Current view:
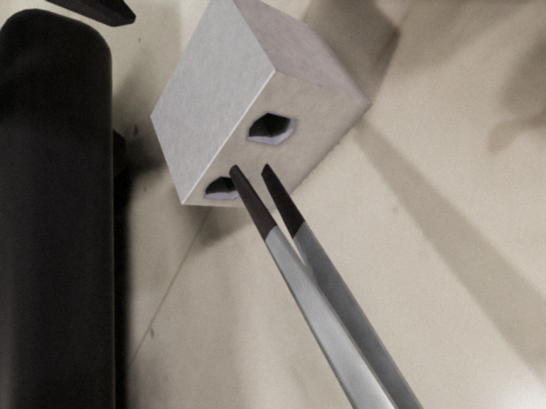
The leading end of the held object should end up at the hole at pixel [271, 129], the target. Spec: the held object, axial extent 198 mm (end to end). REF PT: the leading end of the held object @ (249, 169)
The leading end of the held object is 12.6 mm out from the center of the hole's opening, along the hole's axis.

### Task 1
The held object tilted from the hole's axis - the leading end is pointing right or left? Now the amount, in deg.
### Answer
4° left
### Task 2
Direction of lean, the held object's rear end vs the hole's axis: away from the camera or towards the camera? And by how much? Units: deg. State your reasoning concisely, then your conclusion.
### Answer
Leading end at (249, 169)
50 mm back along its center line: (315, 283)
If it were straight, that would be at (308, 291)
The difference has a component of 2.9 px towards the camera
At about 0.94 px/mm, that's 2.9 / 0.94 = 3.1 mm
Its rear end leans asin(3.1 / 50) = 4° that way, so its leading end points away from the camera
Answer: 4° towards
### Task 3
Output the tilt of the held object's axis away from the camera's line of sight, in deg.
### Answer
52
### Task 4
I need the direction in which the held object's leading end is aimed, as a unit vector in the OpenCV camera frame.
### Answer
[-0.43, -0.73, 0.53]
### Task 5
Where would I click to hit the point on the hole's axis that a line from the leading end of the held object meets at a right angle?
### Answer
(285, 153)
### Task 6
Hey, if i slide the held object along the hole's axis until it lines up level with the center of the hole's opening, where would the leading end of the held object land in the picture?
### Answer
(237, 144)
